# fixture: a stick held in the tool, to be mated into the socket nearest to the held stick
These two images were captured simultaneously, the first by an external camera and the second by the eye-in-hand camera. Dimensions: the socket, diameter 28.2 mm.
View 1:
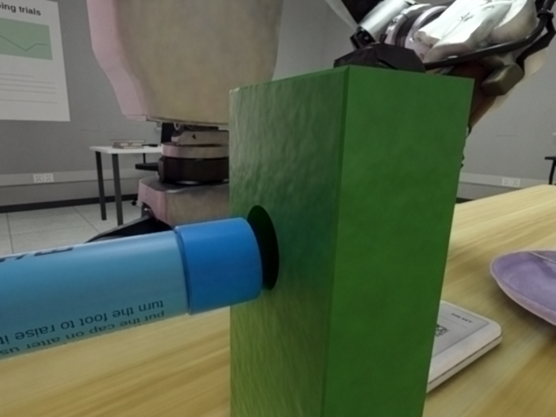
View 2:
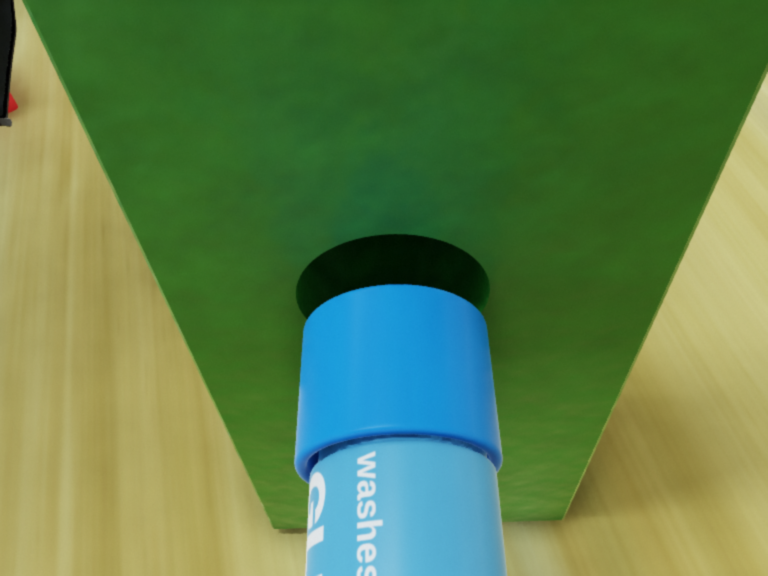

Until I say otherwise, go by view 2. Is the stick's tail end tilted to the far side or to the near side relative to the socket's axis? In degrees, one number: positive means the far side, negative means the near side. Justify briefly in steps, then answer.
If it were straight, the stick would be seen about 56° from end-on
It's seen about 60° from end-on
Its tail end leans 60 - 56 = 4° to the far side, so its leading end points to the near side
Answer: 4
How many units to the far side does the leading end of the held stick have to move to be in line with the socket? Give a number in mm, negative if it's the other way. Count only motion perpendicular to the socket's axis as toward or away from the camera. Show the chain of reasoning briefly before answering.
View 2: leading end at [394, 332], socket at [392, 296]
View 1: leading end at [247, 257], socket at [260, 248]
Let g be the gap along the axis, d the offset away from view 2's camera, and s the offset to the right in view 2
s ≈ 0.1 mm
In view 2 it looks 5.2 mm out along the axis: 0.8 g + 0.59 d = 5.2
In view 1 it looks 2.6 mm across the axis (down is positive): 0.92 d + 0.38 s = 2.6
Solving: g = 4.4 mm, d = 2.8 mm
Answer: -2.8
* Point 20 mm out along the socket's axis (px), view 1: [198, 256]
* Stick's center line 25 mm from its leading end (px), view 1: [166, 274]
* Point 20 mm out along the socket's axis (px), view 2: [396, 421]
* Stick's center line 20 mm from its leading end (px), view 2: [398, 465]
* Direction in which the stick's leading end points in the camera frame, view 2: [-0.01, -0.83, 0.56]
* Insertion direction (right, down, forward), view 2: [-0.02, -0.80, 0.60]
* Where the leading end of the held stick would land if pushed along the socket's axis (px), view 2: [394, 307]
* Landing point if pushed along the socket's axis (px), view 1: [260, 256]
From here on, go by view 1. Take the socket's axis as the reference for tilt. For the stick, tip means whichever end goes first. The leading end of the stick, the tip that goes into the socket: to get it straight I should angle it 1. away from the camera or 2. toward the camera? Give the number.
1
